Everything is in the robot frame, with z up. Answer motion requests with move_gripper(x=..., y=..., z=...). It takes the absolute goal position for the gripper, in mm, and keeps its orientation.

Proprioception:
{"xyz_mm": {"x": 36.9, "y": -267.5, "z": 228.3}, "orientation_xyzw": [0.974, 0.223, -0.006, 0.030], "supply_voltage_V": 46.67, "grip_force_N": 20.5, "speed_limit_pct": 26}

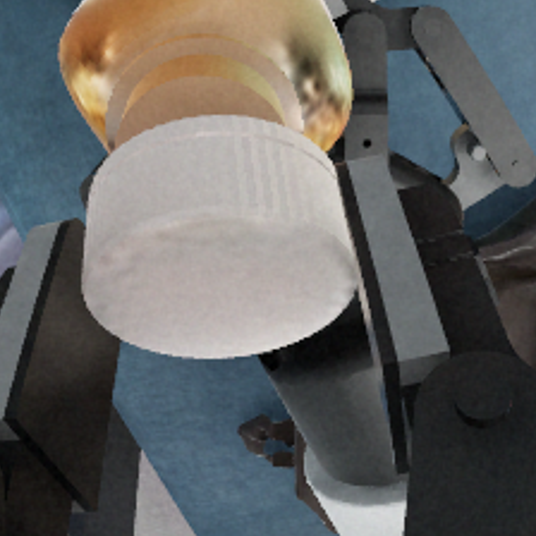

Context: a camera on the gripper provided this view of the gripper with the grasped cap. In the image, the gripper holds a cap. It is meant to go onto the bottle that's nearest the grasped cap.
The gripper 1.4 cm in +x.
move_gripper(x=50.9, y=-267.5, z=228.3)
